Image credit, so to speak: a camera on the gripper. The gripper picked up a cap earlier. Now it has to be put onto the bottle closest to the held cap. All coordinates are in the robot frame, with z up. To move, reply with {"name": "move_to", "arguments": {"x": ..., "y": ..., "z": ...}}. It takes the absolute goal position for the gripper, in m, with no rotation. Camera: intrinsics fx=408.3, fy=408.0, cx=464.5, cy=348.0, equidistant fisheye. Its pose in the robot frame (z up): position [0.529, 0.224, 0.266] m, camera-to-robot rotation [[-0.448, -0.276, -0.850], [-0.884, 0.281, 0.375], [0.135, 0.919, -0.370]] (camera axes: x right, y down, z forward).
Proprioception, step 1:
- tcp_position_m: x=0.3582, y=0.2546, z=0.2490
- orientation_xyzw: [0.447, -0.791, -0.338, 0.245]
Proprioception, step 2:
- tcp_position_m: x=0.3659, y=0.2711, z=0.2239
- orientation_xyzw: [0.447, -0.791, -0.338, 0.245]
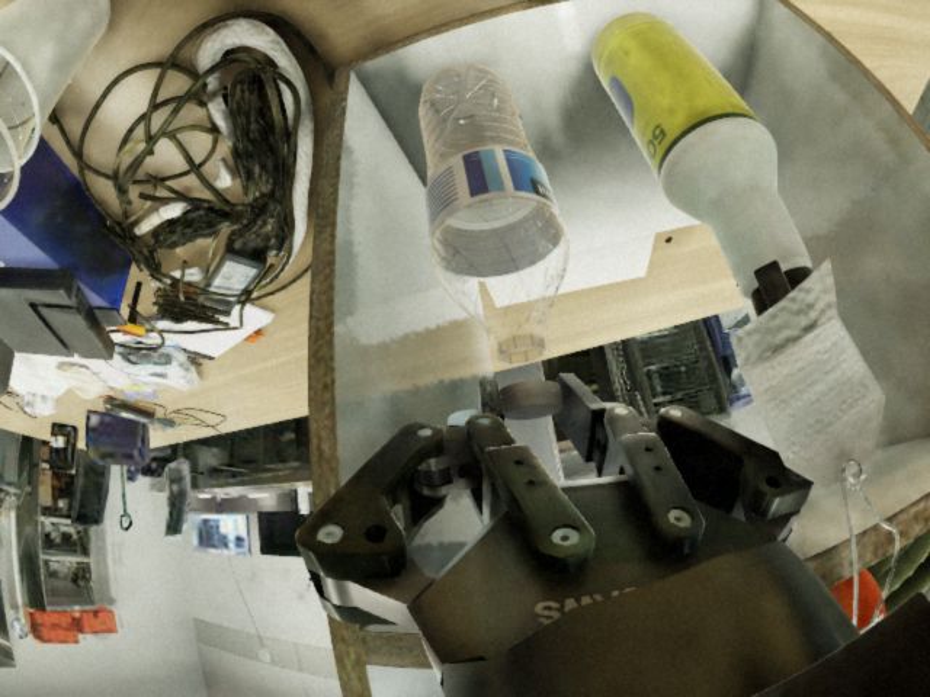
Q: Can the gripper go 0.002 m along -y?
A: {"name": "move_to", "arguments": {"x": 0.3659, "y": 0.2691, "z": 0.2239}}
